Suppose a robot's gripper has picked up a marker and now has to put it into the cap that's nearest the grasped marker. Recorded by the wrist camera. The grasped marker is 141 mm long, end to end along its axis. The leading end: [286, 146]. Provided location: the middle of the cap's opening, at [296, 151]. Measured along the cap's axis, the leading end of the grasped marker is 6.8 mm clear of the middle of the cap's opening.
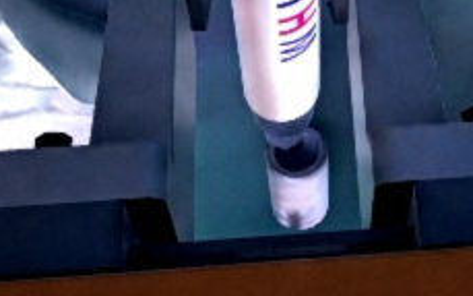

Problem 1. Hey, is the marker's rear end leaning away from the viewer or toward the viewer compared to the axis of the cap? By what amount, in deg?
9 deg toward

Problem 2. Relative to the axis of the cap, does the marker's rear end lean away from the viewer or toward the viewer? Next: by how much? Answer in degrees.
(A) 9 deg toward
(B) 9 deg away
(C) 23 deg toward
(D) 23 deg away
A

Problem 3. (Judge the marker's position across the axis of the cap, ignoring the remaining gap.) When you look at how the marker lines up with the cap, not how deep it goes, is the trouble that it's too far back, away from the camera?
No
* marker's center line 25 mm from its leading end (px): [283, 104]
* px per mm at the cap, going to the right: 4.1
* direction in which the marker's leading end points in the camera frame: [-0.05, 0.56, 0.83]
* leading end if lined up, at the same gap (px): [295, 136]
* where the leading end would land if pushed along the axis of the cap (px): [287, 160]
